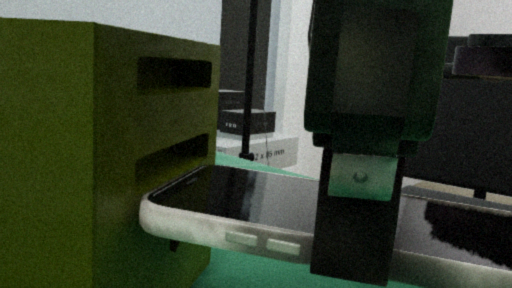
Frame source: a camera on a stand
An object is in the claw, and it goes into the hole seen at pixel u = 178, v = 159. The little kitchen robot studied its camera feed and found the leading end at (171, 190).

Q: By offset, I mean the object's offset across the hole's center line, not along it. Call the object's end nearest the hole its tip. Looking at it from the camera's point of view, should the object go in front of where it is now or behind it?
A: behind

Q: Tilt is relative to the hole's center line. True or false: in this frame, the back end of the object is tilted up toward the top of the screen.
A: False

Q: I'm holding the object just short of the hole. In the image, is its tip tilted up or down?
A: Up

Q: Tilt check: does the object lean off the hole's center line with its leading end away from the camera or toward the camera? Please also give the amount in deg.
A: 1 deg toward

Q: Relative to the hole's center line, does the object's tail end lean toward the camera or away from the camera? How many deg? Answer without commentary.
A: 1 deg away
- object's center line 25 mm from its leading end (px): (232, 201)
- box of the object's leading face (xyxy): [135, 165, 197, 221]
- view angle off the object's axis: 69 deg
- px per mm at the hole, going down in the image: 2.4
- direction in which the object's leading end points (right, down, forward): [-0.97, -0.15, 0.20]
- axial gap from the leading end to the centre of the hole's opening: 2.0 mm
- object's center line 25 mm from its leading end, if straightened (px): (232, 197)
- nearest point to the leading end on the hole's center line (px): (182, 159)
